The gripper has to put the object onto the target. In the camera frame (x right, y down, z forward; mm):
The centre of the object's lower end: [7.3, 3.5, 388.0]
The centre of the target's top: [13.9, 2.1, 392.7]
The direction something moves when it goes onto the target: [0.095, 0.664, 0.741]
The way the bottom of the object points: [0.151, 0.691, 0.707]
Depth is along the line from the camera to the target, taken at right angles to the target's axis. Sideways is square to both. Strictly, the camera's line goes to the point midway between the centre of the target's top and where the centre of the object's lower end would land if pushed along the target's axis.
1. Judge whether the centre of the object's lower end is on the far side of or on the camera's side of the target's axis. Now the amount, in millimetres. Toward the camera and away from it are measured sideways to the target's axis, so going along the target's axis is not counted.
3.7 mm to the camera's side
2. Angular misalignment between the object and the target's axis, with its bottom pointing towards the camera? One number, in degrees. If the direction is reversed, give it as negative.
3
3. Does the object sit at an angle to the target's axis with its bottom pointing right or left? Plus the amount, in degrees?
3 degrees right
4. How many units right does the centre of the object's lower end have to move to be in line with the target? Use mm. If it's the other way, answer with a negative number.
6.5
